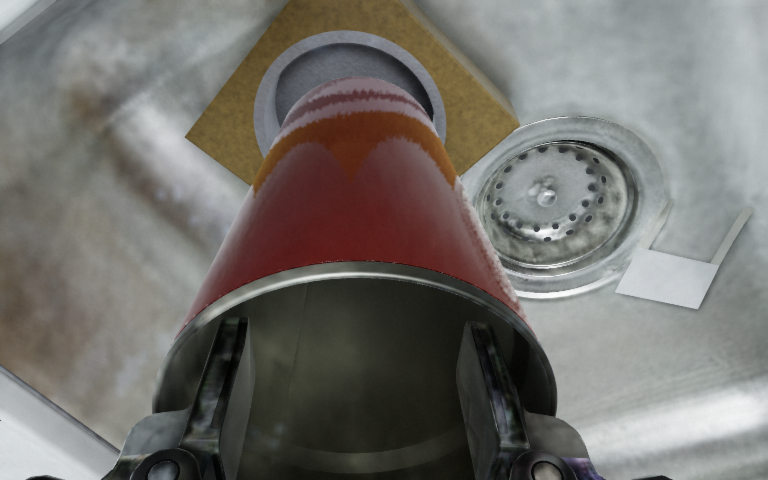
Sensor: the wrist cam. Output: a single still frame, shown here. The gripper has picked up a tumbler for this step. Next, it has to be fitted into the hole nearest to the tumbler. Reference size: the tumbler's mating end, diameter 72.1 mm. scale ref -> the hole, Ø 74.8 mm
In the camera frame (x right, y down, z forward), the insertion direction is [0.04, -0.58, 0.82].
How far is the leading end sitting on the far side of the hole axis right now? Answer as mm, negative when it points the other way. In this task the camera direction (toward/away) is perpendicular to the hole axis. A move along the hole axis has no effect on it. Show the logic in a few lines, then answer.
Leading end at (358, 154), hole at (349, 130)
Gap along the axis ≈ 5.0 mm
Pushed straight in, it lands at (359, 149)
Its miss has a component of 15.6 px away from the camera
Scale that way ≈ 2.08 px/mm
Offset = 15.6 / 2.08 = 7.5 mm
Answer: 7.5
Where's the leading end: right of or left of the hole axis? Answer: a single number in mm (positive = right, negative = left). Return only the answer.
5.9
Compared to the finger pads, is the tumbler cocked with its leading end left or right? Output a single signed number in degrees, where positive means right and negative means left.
0
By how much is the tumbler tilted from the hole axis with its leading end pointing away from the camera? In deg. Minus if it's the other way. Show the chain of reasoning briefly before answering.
If it were straight, the tumbler would be seen about 27° from end-on
It's seen about 25° from end-on
Its rear end leans 27 - 25 = 2° towards the camera, so its leading end points away from the camera
Answer: 2
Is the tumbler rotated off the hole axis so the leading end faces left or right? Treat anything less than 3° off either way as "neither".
Left
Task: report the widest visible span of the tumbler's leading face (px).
158 px
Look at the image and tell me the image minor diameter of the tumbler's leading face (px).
144 px
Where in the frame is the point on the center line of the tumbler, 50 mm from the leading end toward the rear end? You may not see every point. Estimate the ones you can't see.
(358, 213)
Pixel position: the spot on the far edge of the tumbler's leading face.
(344, 219)
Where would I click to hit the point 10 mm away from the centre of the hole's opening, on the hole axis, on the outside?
(347, 140)
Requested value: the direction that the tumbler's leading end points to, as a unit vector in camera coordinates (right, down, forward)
[-0.04, -0.56, 0.83]
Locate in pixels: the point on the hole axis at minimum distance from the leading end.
(348, 135)
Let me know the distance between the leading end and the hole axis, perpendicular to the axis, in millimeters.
9.6 mm
